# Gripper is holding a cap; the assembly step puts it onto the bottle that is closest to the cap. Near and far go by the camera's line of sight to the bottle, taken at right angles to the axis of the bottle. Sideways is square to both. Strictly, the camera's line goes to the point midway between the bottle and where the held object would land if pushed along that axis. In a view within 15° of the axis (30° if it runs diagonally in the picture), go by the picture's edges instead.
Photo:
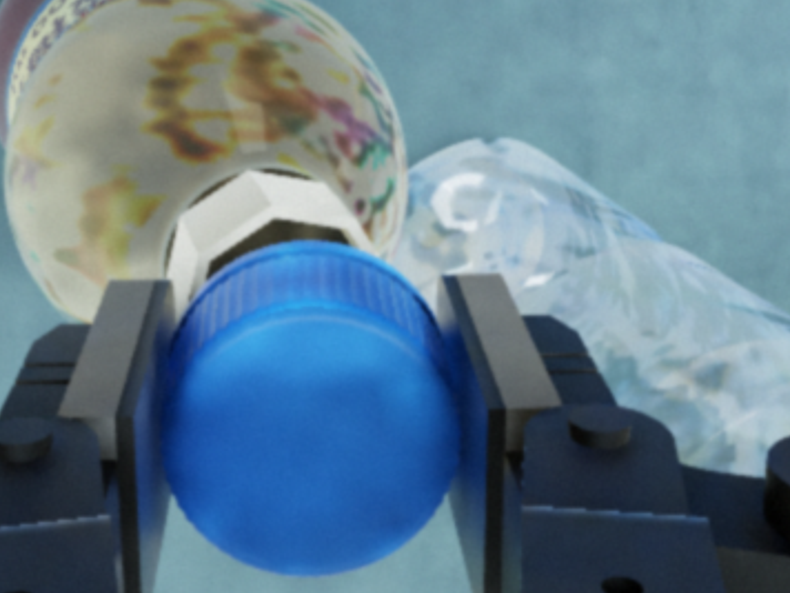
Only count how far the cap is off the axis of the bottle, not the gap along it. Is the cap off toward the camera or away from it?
away

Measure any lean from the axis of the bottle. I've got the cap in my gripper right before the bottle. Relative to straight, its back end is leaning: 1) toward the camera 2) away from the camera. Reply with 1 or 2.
1

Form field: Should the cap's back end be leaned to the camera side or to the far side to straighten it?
The back end should be leaned 5° to the far side.

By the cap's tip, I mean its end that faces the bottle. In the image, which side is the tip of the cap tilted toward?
Right
